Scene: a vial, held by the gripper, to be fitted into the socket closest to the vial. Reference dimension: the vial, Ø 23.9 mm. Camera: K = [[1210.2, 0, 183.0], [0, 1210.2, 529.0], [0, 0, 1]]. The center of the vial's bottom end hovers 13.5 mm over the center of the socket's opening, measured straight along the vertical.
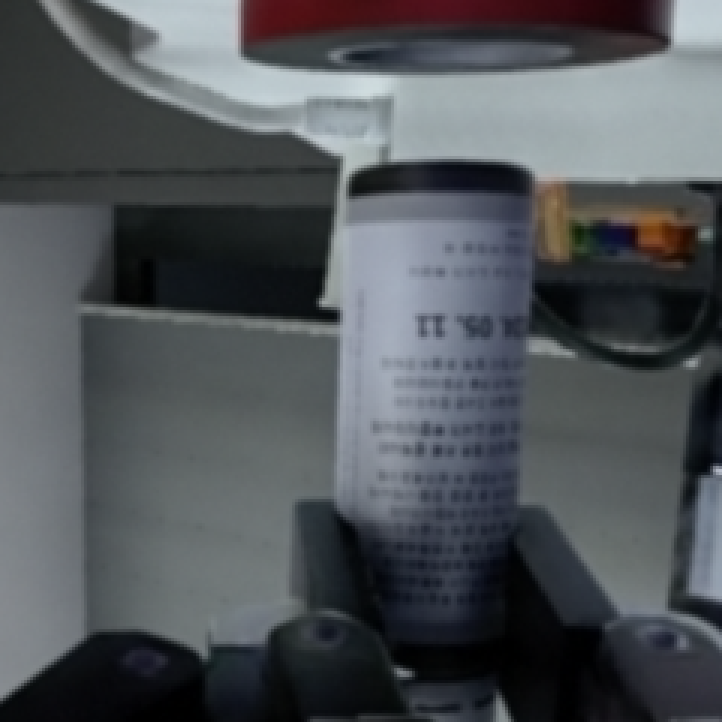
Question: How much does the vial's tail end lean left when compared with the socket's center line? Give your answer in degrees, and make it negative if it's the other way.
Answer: -0.7
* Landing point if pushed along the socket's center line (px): [447, 56]
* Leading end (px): [440, 169]
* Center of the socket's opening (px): [448, 56]

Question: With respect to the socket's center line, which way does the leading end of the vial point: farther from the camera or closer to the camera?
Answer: Farther

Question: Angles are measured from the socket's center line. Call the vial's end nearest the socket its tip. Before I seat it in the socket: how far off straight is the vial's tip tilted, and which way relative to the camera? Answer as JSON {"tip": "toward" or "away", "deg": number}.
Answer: {"tip": "away", "deg": 5.3}
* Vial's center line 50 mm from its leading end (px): [422, 555]

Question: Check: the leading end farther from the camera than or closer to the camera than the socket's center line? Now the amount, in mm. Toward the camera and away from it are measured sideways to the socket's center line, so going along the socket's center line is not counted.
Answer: Hard to tell from this view: probably between 6.0 mm closer and 9.0 mm farther. I'd look again from closer, or from another side.
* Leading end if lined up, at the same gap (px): [441, 169]

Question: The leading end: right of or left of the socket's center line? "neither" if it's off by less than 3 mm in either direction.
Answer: neither

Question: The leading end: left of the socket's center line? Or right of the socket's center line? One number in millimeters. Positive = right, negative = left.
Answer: -0.1
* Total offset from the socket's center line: 0.1 mm
